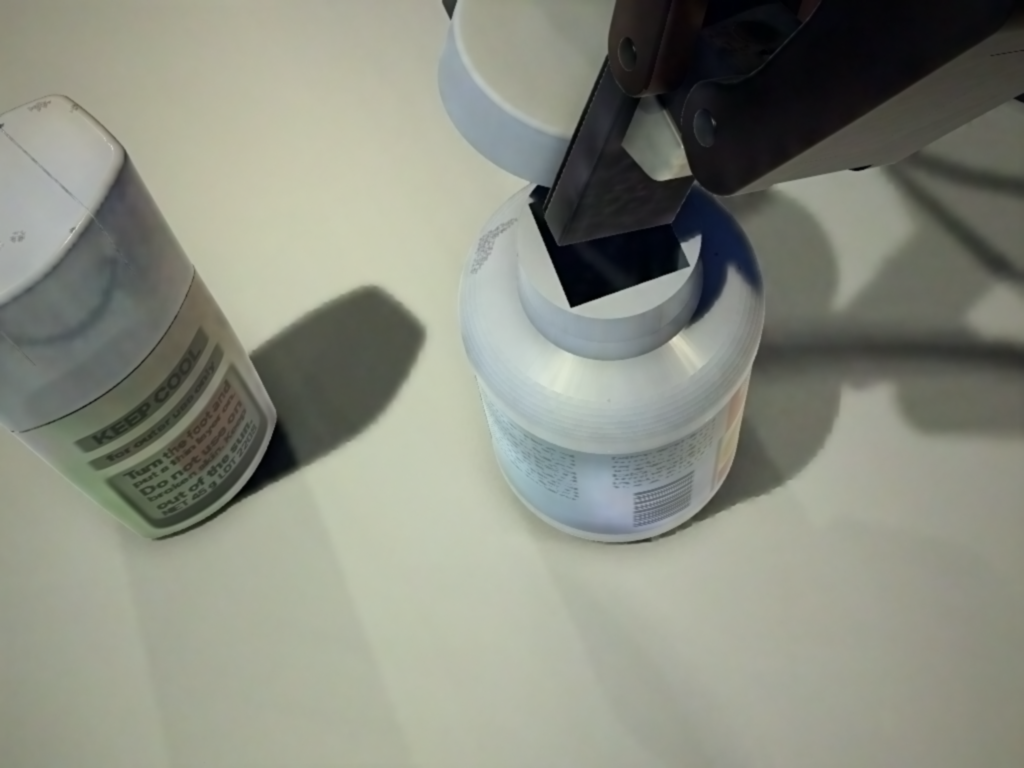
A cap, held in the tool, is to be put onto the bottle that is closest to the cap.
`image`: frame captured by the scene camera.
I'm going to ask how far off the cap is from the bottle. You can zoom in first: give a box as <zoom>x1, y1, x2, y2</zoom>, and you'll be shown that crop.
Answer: <zoom>390, 0, 910, 520</zoom>
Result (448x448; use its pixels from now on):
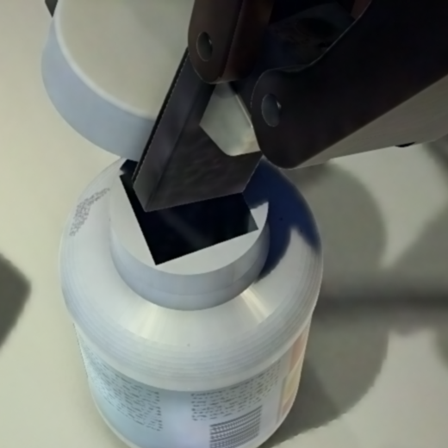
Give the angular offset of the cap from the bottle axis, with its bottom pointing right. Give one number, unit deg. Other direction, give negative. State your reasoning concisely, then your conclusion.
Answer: Bottom at (143, 80)
10 mm back along its center line: (158, 44)
If it were straight, that would be at (140, 49)
The difference has a component of 18.0 px right
At about 5.51 px/mm, that's 18.0 / 5.51 = 3.3 mm
Its upper end leans asin(3.3 / 10) = 19° that way, so its bottom points left
So: -19
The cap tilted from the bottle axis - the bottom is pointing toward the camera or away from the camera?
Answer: Toward
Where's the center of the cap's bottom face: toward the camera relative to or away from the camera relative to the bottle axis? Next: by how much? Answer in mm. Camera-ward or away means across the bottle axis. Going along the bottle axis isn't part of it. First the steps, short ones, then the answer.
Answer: Bottom at (143, 80), bottle at (187, 202)
Gap along the axis ≈ 15.2 mm
Pushed straight on, it lands at (146, 123)
Its miss has a component of 80.9 px away from the camera
Scale that way ≈ 4.43 px/mm
Offset = 80.9 / 4.43 = 18.3 mm
So: Away, 18.3 mm
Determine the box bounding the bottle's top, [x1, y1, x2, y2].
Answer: [108, 133, 267, 274]
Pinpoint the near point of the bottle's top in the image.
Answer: (192, 275)
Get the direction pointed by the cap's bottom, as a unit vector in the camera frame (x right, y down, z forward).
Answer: [-0.25, 0.50, 0.83]
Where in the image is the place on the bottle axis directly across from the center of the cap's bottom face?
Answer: (186, 162)
